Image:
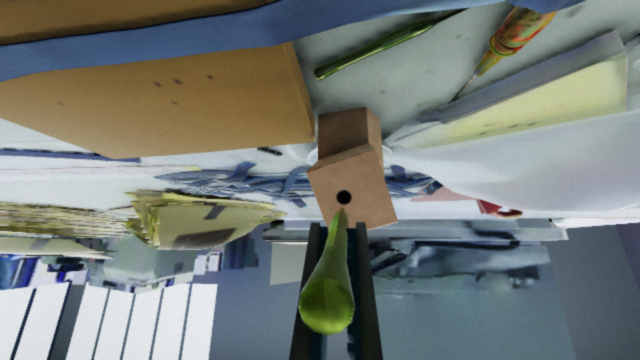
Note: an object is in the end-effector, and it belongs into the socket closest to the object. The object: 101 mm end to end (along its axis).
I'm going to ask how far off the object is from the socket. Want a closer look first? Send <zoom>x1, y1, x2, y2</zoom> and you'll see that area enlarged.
<zoom>290, 160, 390, 260</zoom>
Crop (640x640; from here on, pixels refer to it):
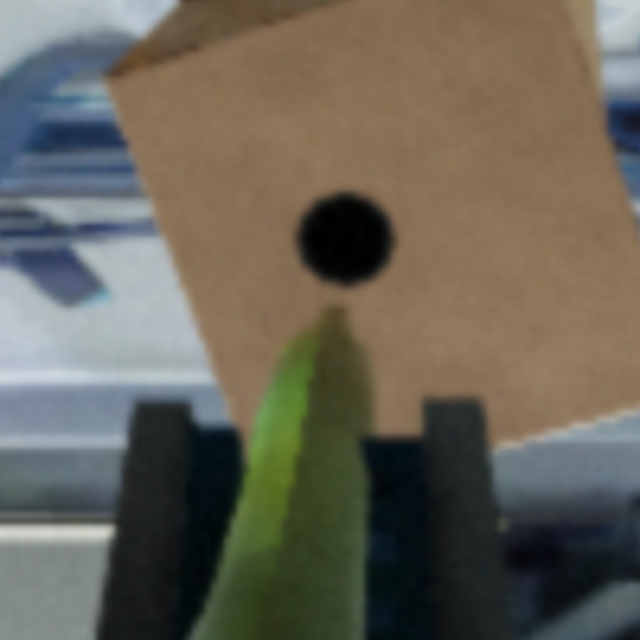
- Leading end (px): [334, 320]
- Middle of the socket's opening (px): [345, 239]
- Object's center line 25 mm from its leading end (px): [324, 375]
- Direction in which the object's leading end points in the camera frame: [0.13, -0.05, 0.99]
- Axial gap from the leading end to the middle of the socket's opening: 2.6 cm
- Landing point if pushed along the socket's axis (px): [343, 240]

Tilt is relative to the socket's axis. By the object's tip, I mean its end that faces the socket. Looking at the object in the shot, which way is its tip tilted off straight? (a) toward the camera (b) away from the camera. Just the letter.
b

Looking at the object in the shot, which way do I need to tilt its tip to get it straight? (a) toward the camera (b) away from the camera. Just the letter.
a
